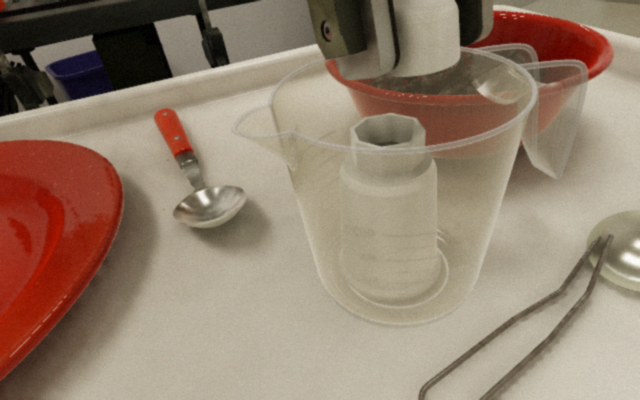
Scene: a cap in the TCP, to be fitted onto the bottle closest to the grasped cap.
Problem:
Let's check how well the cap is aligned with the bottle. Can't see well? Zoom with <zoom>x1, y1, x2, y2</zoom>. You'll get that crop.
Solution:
<zoom>260, 0, 510, 250</zoom>
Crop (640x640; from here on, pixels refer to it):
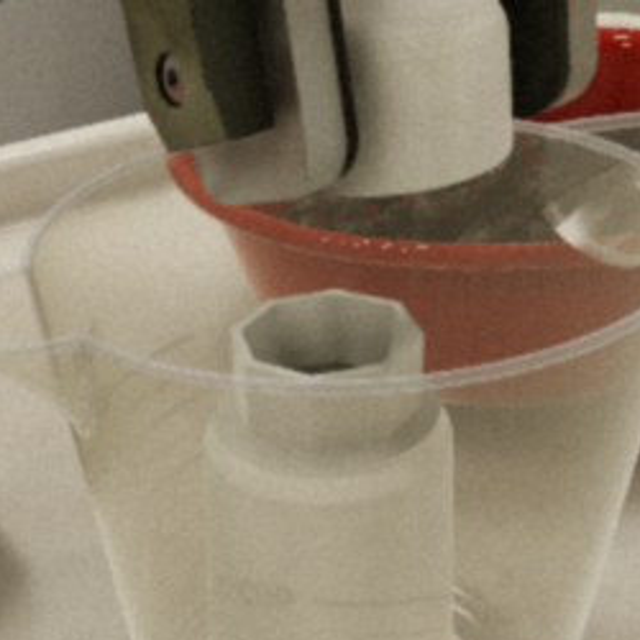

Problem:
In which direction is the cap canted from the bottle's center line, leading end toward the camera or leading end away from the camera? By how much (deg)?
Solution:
0°

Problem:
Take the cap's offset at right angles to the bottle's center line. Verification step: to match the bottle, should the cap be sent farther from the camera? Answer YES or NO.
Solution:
YES

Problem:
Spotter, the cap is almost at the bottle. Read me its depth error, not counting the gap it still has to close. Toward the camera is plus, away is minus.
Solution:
+3.8 mm

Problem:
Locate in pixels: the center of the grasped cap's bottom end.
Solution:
(369, 146)

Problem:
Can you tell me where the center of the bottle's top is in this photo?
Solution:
(324, 332)

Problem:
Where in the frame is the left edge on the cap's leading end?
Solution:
(234, 155)

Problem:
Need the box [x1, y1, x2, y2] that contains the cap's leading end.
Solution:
[234, 105, 512, 197]

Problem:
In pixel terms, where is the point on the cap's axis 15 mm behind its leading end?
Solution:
(371, 9)

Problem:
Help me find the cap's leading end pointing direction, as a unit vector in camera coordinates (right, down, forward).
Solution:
[0.11, 0.80, 0.60]

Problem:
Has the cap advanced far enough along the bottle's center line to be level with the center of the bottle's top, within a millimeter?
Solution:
no

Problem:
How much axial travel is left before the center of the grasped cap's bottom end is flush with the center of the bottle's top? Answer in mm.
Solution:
26.3 mm

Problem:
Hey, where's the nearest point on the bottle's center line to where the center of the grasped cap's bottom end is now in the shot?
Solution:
(321, 139)

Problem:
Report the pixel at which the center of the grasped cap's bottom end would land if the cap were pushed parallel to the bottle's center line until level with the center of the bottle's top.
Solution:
(367, 344)
